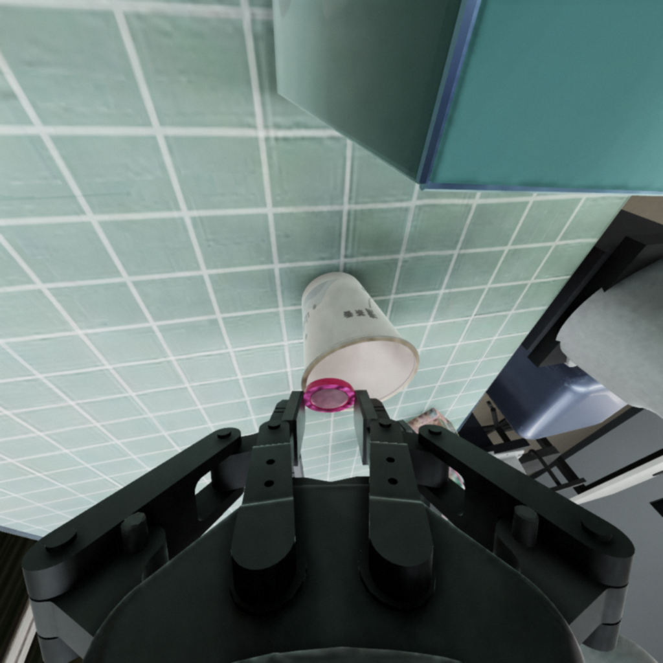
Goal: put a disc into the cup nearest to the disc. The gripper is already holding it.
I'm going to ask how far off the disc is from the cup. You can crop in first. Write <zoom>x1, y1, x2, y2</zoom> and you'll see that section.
<zoom>180, 240, 470, 530</zoom>
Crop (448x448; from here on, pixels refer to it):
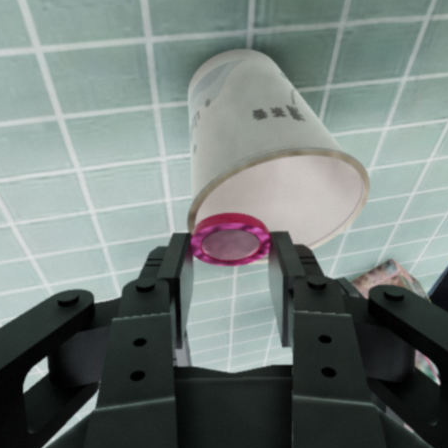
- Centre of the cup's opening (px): (281, 214)

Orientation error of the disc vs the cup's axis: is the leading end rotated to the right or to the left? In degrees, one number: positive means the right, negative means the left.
11

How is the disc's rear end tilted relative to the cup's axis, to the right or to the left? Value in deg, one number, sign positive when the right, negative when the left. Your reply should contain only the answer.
-11
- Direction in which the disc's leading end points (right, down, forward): [-0.02, -0.70, 0.71]
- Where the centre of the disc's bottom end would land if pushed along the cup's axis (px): (227, 220)
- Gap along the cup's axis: 5 mm

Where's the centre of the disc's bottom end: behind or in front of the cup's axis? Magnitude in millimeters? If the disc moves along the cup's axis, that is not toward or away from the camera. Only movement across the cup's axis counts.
In front, 7 mm
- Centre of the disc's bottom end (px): (230, 232)
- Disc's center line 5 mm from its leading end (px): (230, 243)
